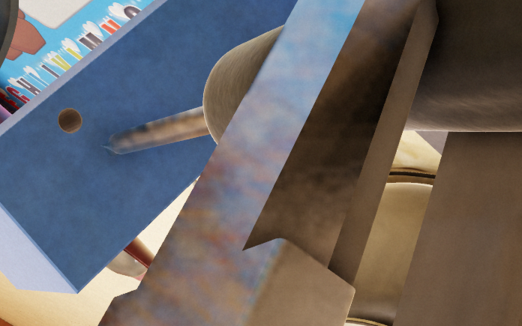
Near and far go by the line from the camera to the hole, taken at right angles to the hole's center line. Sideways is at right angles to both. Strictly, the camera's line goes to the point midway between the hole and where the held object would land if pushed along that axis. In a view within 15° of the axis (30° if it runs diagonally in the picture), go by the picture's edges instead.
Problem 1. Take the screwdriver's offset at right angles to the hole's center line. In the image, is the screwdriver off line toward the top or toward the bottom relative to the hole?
Toward the bottom
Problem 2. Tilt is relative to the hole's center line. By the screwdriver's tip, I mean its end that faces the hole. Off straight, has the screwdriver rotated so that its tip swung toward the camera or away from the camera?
Away from the camera
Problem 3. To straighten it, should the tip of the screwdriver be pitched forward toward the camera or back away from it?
The tip should be pitched forward toward the camera.
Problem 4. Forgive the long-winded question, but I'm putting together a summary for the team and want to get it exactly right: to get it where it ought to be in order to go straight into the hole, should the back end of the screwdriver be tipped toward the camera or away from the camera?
Away
